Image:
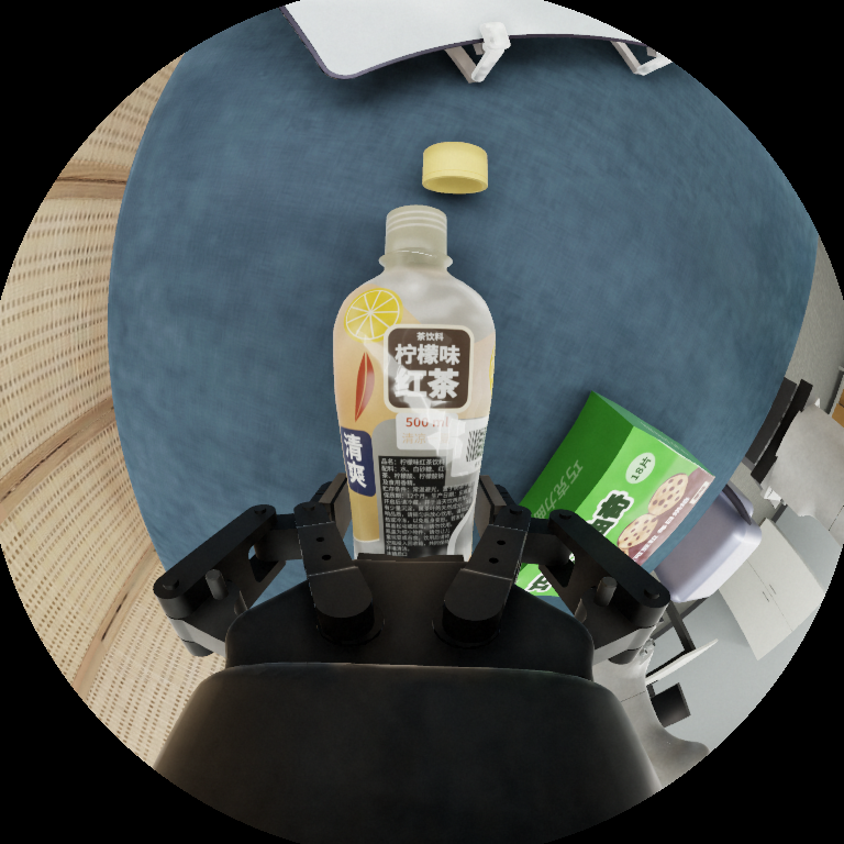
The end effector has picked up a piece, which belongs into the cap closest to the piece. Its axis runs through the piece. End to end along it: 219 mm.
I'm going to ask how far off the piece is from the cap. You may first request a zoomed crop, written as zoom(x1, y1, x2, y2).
zoom(130, 90, 520, 480)
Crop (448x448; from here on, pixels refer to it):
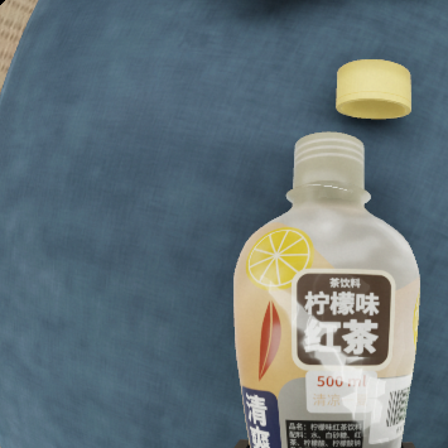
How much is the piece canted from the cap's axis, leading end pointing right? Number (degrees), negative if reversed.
-1
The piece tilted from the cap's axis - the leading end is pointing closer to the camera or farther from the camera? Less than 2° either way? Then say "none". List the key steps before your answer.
If it were straight, the piece would be seen about 79° from end-on
It's seen about 63° from end-on
Its rear end leans 79 - 63 = 16° closer to the camera, so its leading end points farther from the camera
Answer: Farther
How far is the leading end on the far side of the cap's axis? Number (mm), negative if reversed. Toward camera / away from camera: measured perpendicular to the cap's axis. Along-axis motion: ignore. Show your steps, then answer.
Leading end at [329, 147], cap at [373, 109]
Gap along the axis ≈ 20.8 mm
Pushed straight in, it lands at [330, 98]
Its miss has a component of 9.9 px closer to the camera
Scale that way ≈ 0.72 px/mm
Offset = 9.9 / 0.72 = 13.8 mm
Answer: -13.8
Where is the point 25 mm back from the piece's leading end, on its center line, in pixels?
[328, 207]
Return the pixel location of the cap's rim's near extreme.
[375, 100]
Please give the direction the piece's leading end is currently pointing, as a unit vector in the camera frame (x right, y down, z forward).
[0.01, -0.98, -0.20]
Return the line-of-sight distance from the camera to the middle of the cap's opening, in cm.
15.8 cm
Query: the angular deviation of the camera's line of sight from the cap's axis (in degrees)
72
